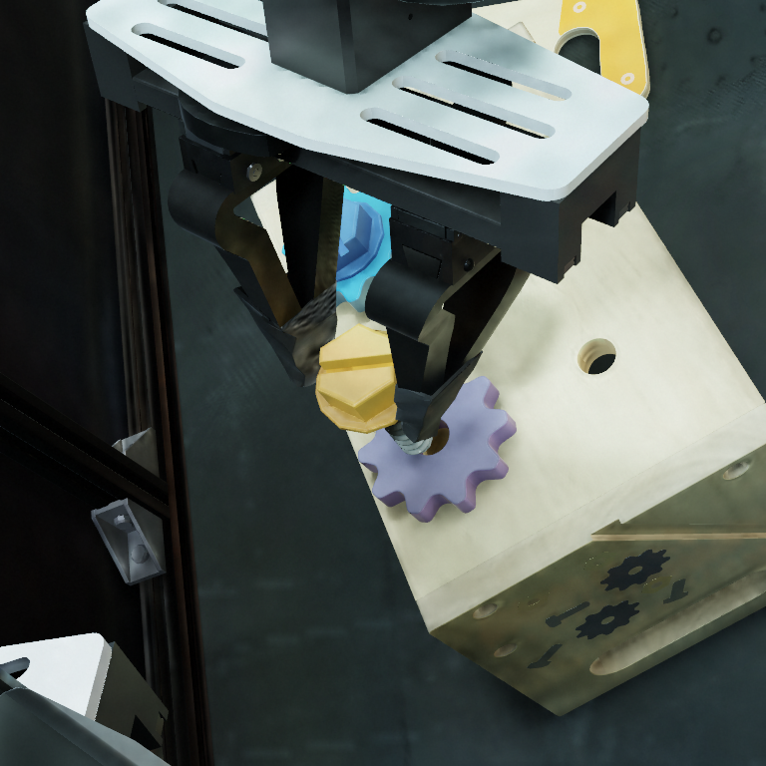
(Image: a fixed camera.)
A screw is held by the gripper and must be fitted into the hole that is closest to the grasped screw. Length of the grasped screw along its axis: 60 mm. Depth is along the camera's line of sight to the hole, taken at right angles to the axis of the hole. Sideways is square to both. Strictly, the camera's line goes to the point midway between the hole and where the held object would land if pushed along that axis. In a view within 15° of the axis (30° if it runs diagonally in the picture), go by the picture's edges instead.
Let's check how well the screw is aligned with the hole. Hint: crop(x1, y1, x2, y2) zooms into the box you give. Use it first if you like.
crop(360, 370, 490, 500)
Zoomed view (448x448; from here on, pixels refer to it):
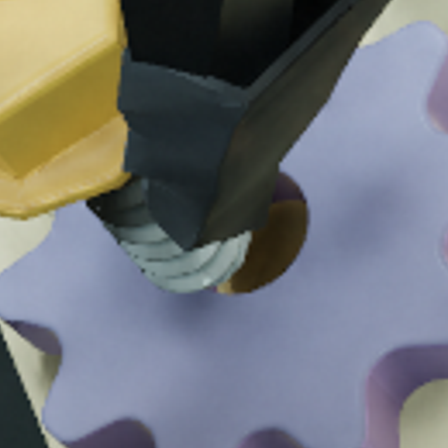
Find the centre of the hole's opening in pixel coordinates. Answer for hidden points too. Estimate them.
x=243, y=229
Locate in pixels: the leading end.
x=196, y=240
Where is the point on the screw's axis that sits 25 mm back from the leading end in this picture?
x=113, y=135
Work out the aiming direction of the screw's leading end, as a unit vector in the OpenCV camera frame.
[0.32, 0.42, 0.85]
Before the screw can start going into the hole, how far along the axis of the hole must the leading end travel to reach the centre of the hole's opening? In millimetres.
2.0 mm
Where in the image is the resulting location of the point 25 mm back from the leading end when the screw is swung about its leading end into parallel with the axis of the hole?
x=84, y=134
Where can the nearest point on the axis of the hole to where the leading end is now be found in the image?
x=235, y=221
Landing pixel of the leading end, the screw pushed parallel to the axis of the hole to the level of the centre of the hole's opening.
x=204, y=248
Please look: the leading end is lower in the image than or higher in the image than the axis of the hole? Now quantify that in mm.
3.9 mm lower
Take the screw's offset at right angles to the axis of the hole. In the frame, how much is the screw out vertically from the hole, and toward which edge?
3.9 mm, toward the bottom edge
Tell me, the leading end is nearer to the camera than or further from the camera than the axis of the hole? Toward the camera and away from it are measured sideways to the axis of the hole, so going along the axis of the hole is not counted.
Further
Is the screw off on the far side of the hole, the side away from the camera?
Yes
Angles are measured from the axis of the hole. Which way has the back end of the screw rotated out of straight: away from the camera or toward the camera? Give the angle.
Toward the camera, 6°
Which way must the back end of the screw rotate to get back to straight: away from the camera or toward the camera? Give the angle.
Away from the camera, 6°
